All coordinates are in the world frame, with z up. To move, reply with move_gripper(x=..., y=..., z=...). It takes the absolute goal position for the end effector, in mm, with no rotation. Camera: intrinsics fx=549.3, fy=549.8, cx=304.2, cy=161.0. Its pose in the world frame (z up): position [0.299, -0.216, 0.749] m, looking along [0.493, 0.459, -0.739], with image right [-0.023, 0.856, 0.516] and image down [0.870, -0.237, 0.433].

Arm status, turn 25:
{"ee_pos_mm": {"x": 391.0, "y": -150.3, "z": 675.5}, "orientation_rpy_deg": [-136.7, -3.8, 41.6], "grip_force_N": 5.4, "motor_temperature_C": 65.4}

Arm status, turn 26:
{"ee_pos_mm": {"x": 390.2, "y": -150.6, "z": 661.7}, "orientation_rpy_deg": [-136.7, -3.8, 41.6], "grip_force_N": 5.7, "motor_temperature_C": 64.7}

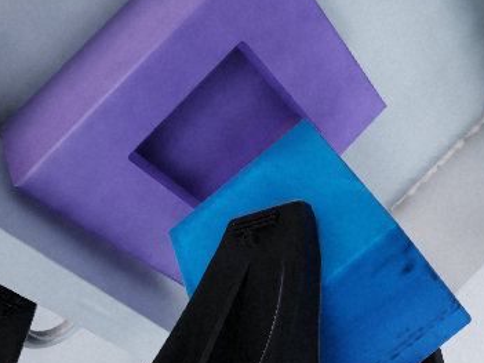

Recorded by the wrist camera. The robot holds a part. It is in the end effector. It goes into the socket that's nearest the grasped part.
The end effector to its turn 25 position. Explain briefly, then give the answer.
Now at {"x": 390.2, "y": -150.6, "z": 661.7}
Move by {"x": 0.8, "y": 0.3, "z": 13.8}
x: 390.2 + 0.8 = 391.0
y: -150.6 + 0.3 = -150.3
z: 661.7 + 13.8 = 675.5
Final answer: move_gripper(x=391.0, y=-150.3, z=675.5)

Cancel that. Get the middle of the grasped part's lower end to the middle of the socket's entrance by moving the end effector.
move_gripper(x=382.6, y=-149.0, z=625.2)
